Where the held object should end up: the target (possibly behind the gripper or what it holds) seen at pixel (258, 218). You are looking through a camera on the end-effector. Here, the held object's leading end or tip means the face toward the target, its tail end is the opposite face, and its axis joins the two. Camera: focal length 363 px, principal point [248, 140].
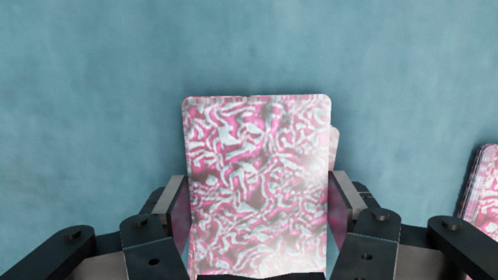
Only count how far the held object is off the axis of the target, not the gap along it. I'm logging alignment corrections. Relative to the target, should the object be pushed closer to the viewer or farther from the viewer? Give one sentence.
It should be pushed farther from the viewer.
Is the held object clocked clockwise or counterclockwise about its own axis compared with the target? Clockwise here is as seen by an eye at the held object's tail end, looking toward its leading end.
counterclockwise
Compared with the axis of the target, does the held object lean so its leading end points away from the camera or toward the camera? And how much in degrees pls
0 degrees
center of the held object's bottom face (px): [258, 200]
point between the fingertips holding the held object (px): [258, 196]
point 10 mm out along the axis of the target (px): [259, 230]
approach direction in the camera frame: [0.00, -0.28, 0.96]
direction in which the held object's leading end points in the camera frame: [0.01, -0.28, 0.96]
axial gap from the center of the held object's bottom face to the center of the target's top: 3.0 mm
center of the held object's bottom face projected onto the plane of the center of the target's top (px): [257, 196]
